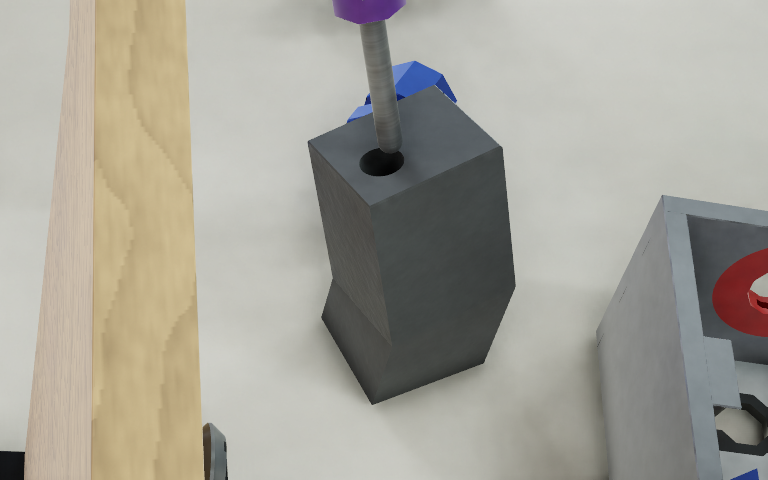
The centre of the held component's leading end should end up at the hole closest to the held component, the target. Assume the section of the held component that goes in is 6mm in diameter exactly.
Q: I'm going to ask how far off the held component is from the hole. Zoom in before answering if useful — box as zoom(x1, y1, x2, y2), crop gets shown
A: zoom(310, 50, 460, 200)
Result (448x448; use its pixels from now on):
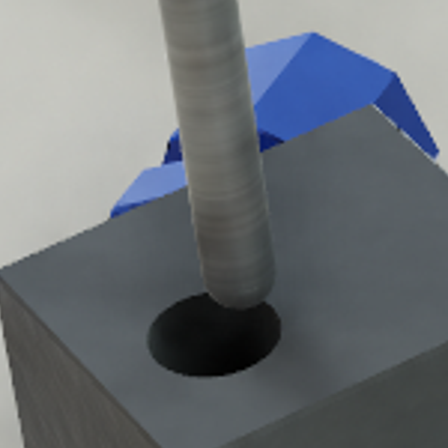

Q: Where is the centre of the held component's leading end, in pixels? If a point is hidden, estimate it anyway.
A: (243, 300)

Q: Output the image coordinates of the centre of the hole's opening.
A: (214, 334)

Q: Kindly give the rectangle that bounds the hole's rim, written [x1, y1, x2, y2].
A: [146, 291, 281, 377]

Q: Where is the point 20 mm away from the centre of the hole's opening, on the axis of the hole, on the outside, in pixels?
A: (183, 132)

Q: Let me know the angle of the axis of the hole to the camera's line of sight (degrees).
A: 51.3 degrees

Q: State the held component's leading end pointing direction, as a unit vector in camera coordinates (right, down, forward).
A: [0.12, 0.75, 0.65]

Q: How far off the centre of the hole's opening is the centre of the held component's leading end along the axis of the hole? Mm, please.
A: 1.0 mm

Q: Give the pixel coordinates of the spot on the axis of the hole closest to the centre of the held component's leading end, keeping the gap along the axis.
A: (212, 324)

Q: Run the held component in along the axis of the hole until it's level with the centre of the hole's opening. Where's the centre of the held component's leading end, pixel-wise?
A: (245, 310)

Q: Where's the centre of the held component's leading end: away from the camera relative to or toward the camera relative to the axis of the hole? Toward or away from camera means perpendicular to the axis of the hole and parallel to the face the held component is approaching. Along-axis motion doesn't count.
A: Away

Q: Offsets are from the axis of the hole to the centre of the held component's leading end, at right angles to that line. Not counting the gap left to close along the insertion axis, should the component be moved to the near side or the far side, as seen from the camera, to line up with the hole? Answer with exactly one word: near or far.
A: near
